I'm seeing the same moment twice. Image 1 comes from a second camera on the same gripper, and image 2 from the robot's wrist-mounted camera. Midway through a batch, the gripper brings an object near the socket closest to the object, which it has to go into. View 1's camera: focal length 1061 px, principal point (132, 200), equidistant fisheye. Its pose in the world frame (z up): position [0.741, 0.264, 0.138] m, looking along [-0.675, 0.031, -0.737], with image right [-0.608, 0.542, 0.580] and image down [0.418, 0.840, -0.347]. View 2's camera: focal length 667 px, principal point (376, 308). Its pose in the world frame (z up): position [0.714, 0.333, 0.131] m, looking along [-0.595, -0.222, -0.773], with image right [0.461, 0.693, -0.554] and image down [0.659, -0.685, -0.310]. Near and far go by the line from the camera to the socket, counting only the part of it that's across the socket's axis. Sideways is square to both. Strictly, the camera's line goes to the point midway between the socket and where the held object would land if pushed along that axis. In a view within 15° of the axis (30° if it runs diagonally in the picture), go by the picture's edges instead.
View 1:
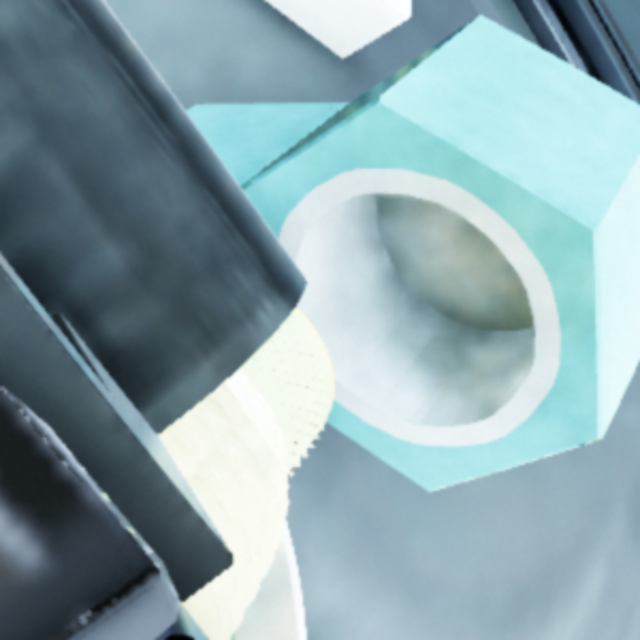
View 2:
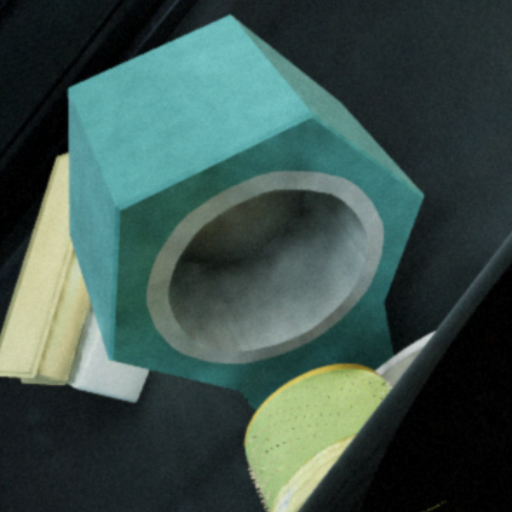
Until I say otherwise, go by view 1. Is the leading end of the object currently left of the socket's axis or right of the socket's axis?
Left
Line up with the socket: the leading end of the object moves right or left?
Right
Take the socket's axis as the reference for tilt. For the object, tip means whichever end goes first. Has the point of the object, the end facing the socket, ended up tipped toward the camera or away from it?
Away from it
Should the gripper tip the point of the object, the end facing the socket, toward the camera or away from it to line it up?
Toward the camera
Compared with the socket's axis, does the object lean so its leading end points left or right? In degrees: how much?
Left, 4°
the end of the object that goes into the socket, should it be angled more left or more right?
right
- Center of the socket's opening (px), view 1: (409, 316)
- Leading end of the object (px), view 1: (240, 360)
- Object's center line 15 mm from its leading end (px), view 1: (174, 433)
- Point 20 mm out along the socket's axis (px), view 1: (335, 402)
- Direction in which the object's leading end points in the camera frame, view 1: [0.54, -0.42, 0.73]
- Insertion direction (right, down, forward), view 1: [0.61, -0.42, 0.68]
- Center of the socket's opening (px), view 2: (274, 276)
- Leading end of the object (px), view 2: (318, 419)
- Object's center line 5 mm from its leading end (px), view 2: (330, 442)
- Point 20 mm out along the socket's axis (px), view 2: (323, 360)
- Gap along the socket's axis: 22 mm
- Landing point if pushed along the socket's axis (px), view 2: (268, 328)
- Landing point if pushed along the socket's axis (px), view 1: (328, 273)
